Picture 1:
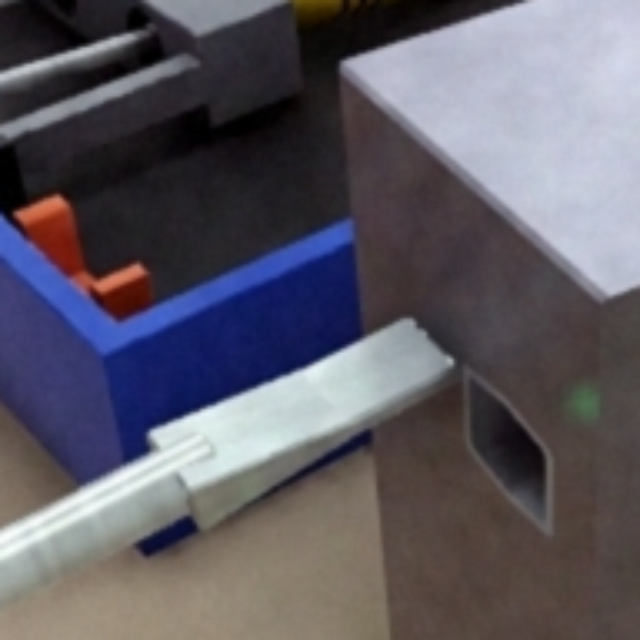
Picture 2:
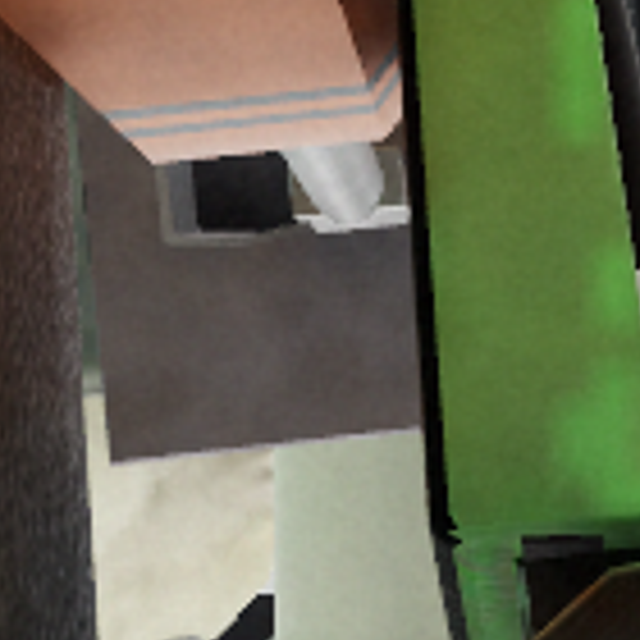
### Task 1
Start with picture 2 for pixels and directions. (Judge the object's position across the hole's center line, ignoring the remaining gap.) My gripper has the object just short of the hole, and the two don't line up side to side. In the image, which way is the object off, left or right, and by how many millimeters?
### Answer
Right, 11 mm

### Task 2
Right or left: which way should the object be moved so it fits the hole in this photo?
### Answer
left

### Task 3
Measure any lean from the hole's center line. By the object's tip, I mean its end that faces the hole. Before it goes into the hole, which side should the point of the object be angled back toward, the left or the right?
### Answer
It should be angled back toward the left.

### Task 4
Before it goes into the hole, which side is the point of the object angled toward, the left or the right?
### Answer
It's angled toward the right.

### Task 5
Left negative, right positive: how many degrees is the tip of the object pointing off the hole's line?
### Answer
1.9°

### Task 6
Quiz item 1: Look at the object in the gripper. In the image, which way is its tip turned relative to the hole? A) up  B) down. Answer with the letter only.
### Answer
B

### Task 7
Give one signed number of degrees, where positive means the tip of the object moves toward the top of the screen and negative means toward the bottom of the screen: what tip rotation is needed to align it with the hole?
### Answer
6.7

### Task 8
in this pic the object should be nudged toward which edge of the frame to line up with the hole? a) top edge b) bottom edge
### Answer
a

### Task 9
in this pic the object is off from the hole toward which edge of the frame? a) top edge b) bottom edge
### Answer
b
